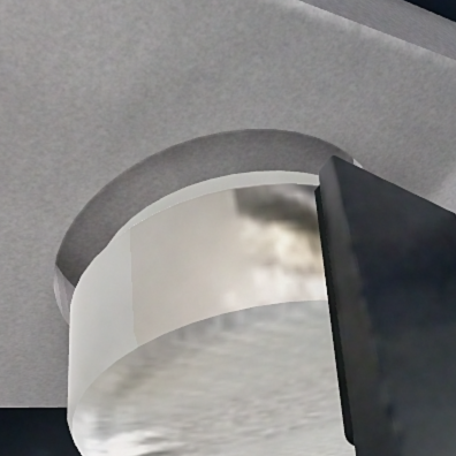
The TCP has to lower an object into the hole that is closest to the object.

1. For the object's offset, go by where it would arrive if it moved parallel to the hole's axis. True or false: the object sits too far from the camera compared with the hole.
False

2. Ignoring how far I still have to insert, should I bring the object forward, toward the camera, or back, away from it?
I should bring it back.

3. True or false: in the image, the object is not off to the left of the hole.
True

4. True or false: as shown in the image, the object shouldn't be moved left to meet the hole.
False

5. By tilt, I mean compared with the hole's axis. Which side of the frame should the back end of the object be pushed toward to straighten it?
Right

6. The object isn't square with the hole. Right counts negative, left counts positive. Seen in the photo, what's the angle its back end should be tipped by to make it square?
-9.6°

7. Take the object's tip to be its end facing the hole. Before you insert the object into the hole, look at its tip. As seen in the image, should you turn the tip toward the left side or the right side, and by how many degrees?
The left side, 9.6 degrees
